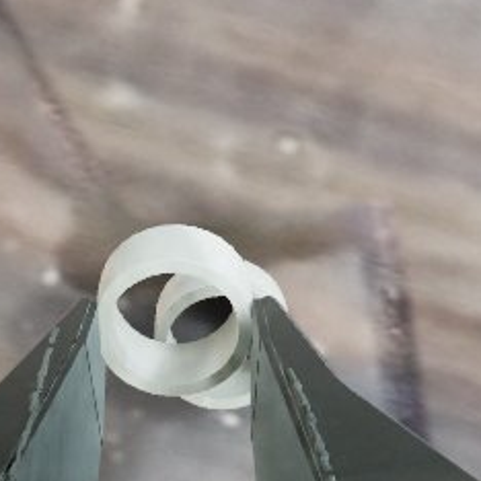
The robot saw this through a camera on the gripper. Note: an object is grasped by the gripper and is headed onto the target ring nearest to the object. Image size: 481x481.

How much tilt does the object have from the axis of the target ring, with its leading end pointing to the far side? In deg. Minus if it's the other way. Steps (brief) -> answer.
If it were straight, the object would be seen about 25° from end-on
It's seen about 31° from end-on
Its tail end leans 31 - 25 = 6° to the far side, so its leading end points to the near side
=> -6

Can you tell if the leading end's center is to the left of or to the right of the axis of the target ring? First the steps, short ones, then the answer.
Leading end at (175, 291), target ring at (222, 348)
Gap along the axis ≈ 9.6 mm
Pushed straight on, it lands at (177, 264)
Its miss has a component of 46.3 px left
Scale that way ≈ 6.67 px/mm
Offset = 46.3 / 6.67 = 6.9 mm
=> Left

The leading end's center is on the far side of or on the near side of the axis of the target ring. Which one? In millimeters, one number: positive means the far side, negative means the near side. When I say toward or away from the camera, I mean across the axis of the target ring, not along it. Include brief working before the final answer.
Leading end at (175, 291), target ring at (222, 348)
Gap along the axis ≈ 9.6 mm
Pushed straight on, it lands at (177, 264)
Its miss has a component of 83.4 px to the near side
Scale that way ≈ 6.13 px/mm
Offset = 83.4 / 6.13 = 13.6 mm
=> -13.6
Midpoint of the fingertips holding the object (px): (173, 288)
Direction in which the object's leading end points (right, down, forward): [0.01, -0.36, 0.93]
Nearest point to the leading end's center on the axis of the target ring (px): (223, 380)
